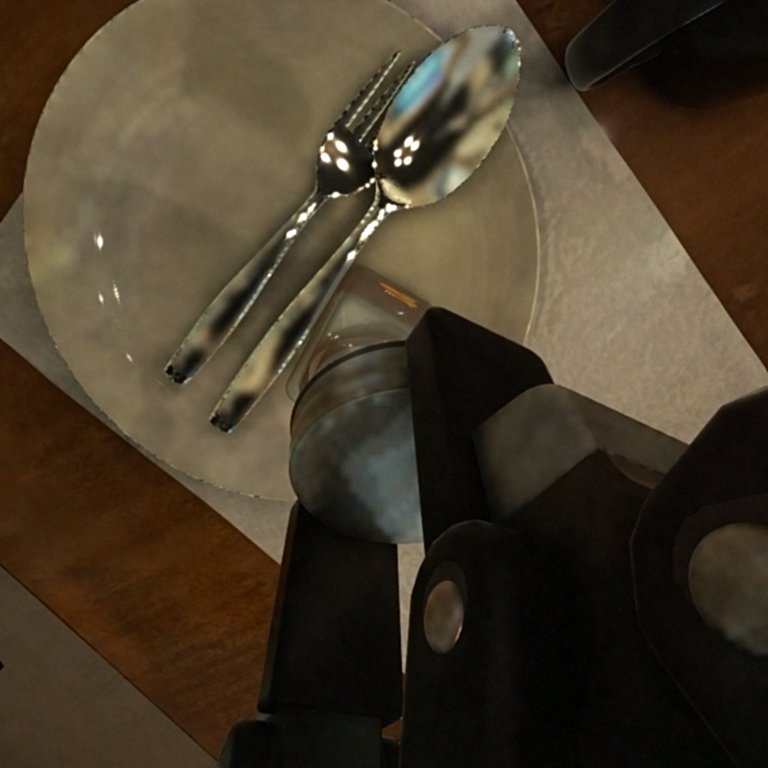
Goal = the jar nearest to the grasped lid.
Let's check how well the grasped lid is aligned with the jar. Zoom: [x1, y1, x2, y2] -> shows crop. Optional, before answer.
[230, 190, 630, 590]
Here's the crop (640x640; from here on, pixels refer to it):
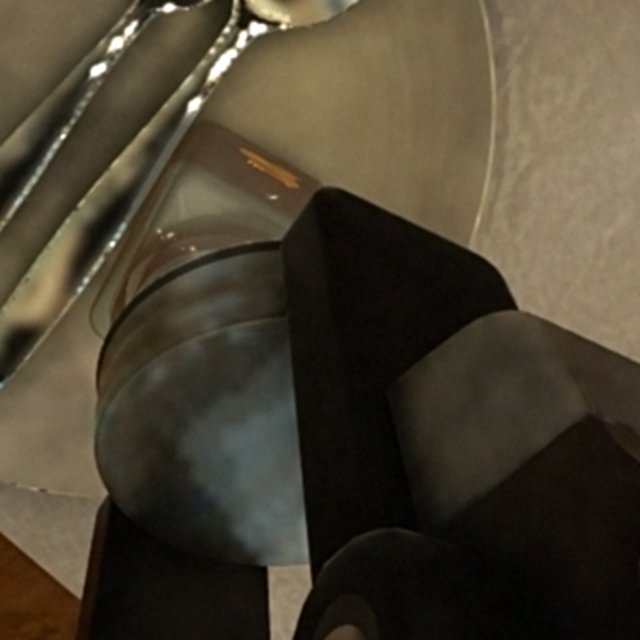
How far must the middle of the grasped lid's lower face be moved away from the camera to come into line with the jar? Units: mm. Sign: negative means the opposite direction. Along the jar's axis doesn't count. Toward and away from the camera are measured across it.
9
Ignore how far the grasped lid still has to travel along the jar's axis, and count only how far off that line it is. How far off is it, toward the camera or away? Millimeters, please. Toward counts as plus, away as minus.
+9 mm
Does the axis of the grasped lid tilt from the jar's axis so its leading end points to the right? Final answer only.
No
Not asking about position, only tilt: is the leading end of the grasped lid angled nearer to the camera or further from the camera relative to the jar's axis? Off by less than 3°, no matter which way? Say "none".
Nearer
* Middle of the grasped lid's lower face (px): [280, 388]
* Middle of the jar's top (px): [217, 340]
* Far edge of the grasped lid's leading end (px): [266, 499]
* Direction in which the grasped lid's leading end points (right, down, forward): [-0.03, -0.63, 0.78]
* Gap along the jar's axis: 36 mm
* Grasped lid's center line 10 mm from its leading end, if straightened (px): [283, 429]
